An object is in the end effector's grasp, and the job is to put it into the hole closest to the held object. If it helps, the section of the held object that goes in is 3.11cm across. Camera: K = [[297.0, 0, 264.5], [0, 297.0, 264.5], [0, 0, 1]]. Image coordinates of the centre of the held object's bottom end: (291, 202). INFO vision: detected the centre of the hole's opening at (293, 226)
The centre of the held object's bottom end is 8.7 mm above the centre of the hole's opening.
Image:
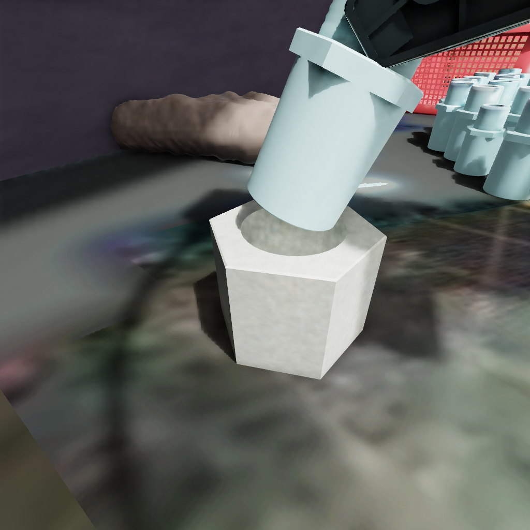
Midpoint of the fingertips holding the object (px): (368, 35)
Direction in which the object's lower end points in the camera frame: [-0.38, 0.74, 0.56]

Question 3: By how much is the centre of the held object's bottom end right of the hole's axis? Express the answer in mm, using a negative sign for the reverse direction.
-0.8

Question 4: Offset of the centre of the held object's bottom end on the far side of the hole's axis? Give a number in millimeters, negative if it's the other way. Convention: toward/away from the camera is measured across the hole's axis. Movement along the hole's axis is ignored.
0.0

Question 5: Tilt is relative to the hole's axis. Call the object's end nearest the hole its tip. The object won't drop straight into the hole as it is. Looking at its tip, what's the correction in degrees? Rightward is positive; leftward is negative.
+23.1°

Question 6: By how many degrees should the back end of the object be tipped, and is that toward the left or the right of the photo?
23.1°, toward the left.
